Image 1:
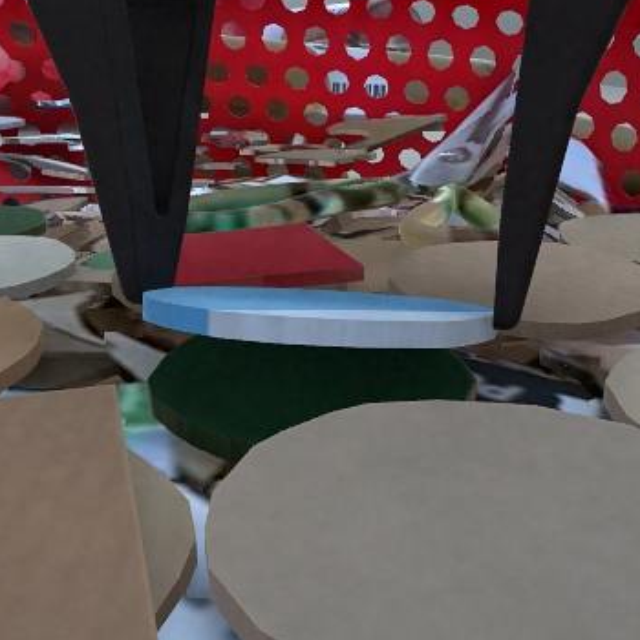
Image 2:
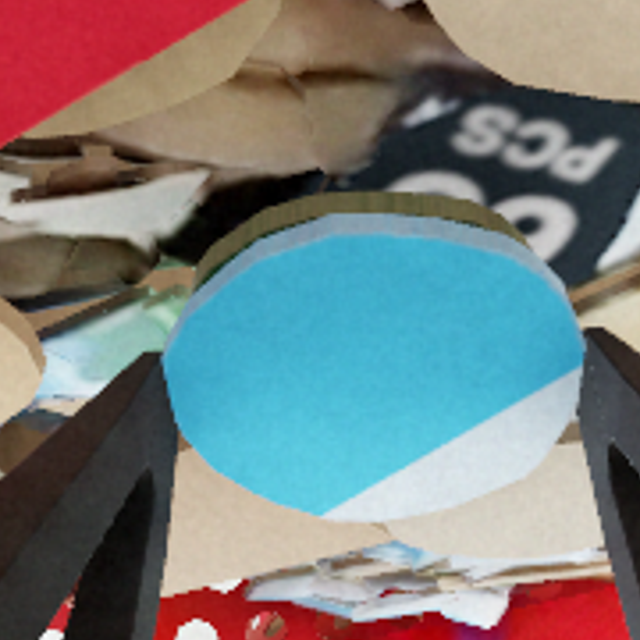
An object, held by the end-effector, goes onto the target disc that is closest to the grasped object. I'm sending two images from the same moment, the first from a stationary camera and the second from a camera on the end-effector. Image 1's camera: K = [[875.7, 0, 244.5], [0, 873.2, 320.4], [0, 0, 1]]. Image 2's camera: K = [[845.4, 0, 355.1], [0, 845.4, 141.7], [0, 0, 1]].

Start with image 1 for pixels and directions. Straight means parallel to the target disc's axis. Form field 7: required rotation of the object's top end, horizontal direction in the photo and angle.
Left, 3°

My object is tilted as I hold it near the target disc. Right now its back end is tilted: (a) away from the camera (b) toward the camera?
a
